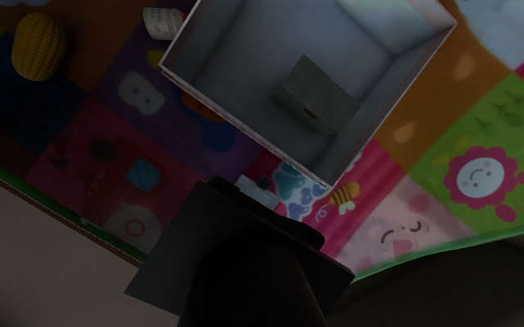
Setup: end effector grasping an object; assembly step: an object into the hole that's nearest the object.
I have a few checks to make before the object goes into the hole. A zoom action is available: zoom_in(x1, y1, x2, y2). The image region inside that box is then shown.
zoom_in(190, 90, 340, 240)
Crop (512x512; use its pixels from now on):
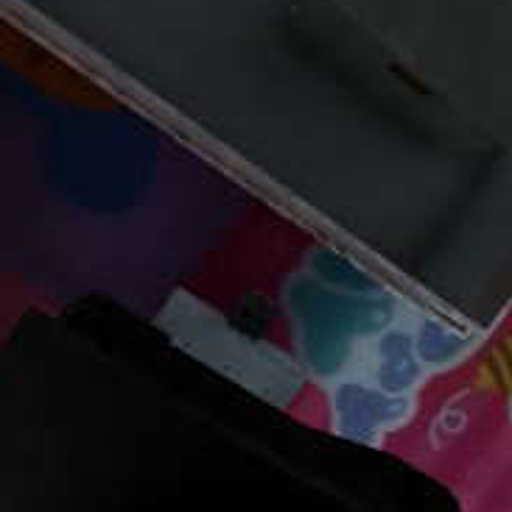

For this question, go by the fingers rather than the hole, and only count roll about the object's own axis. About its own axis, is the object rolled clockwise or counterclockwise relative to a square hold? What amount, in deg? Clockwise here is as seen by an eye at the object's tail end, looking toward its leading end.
Can't tell exactly from this view: somewhere between 12° clockwise and 23° counterclockwise. A closer look or another angle would help.

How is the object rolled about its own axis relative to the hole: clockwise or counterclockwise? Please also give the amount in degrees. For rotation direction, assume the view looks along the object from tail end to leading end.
Unclear from this view: probably between 21° clockwise and 15° counterclockwise. A closer look or another angle would help.

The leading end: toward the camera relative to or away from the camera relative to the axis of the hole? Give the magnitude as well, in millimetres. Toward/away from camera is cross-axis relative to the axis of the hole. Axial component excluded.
Unclear from this view: probably between 0 mm and 10 mm away. I'd look again from closer, or from another side.

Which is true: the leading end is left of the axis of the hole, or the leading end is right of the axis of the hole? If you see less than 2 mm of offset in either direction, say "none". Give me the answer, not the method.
Right

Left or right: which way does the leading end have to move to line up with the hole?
Left
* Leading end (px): (264, 297)
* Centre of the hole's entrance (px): (409, 80)
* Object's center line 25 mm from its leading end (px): (219, 361)
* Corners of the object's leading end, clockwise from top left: (248, 285), (278, 304), (281, 309), (250, 290)
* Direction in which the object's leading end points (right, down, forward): [0.56, -0.82, -0.08]
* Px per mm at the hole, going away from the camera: 1.1
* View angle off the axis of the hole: 72°
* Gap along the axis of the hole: 79 mm
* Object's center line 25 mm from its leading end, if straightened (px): (218, 360)
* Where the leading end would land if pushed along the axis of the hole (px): (418, 89)
